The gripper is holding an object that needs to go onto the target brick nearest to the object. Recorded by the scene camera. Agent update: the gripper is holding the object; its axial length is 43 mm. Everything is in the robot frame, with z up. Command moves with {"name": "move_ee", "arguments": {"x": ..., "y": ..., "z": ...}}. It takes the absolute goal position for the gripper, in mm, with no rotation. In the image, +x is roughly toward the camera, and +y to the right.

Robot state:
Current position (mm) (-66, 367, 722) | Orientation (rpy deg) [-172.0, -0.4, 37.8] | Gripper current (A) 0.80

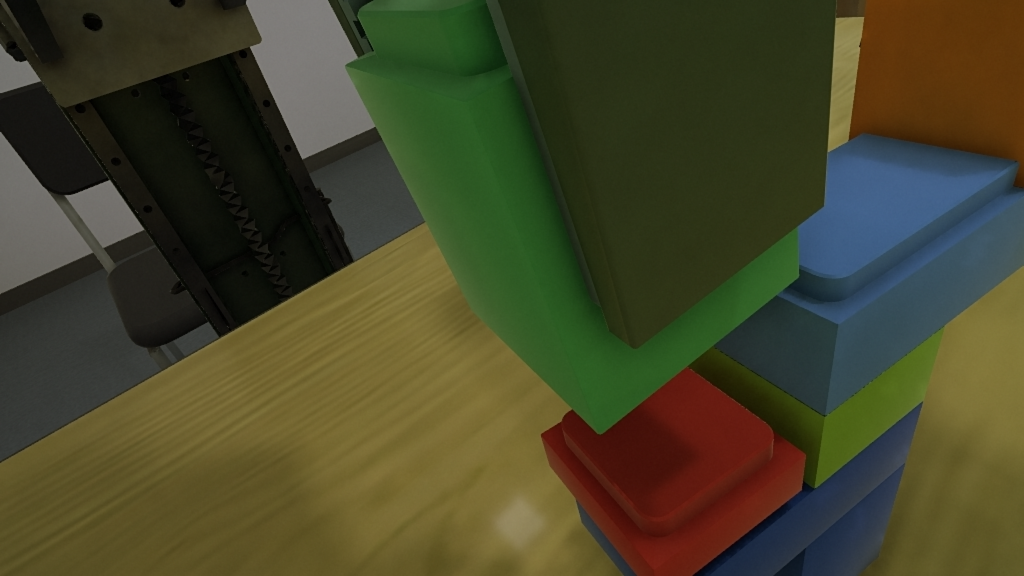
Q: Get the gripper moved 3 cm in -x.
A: {"name": "move_ee", "arguments": {"x": -96, "y": 367, "z": 722}}
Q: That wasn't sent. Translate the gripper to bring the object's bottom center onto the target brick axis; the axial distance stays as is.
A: {"name": "move_ee", "arguments": {"x": -68, "y": 371, "z": 722}}
